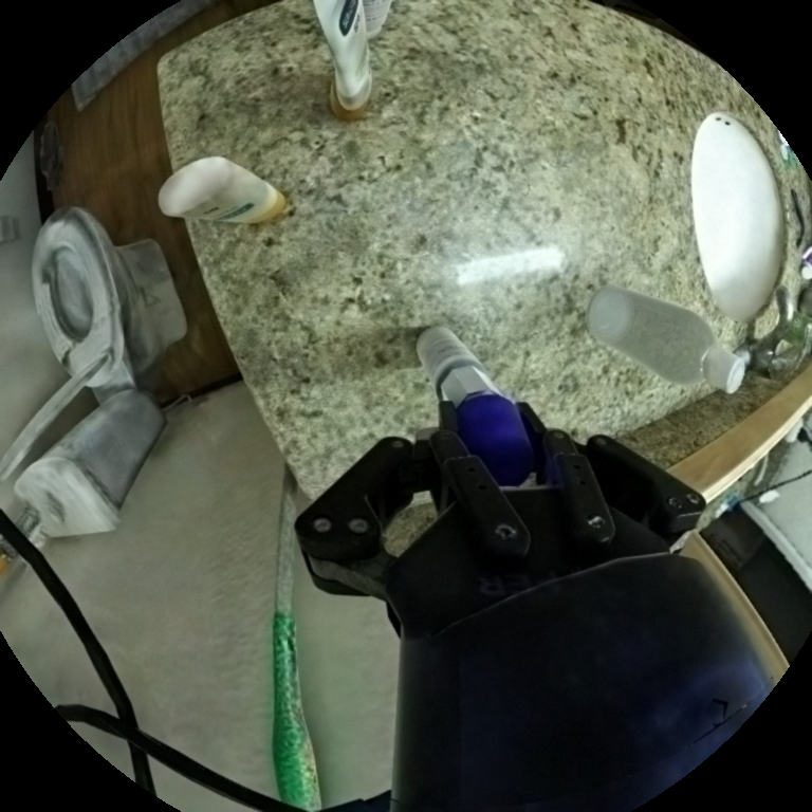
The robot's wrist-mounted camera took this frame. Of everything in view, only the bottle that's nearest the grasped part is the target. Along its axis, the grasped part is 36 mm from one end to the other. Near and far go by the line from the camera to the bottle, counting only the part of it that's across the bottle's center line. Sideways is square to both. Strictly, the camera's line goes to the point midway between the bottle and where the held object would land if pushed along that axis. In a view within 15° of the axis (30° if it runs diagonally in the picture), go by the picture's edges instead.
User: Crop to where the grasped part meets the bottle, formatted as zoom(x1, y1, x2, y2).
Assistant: zoom(410, 360, 550, 500)
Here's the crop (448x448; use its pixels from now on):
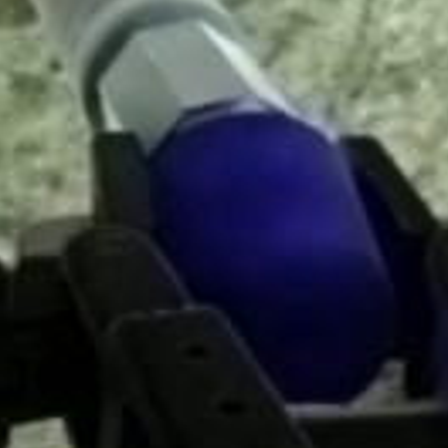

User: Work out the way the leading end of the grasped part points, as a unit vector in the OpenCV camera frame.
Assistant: [0.05, -0.56, 0.83]

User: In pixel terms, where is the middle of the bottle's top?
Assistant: (227, 175)

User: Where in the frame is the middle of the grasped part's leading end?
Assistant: (242, 207)

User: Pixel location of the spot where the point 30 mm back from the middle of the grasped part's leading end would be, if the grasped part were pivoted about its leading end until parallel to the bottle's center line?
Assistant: (312, 320)

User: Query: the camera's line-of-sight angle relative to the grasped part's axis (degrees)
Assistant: 38.8°

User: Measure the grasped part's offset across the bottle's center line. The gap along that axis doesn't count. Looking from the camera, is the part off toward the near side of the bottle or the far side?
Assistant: Far side

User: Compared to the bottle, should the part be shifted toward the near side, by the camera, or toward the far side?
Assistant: Toward the near side, 1.5 mm.

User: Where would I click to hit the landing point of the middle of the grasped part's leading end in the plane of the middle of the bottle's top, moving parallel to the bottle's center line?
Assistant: (227, 184)

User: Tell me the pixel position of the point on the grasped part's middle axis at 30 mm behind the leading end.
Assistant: (273, 338)

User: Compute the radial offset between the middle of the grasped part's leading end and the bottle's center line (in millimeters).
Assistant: 1.7 mm
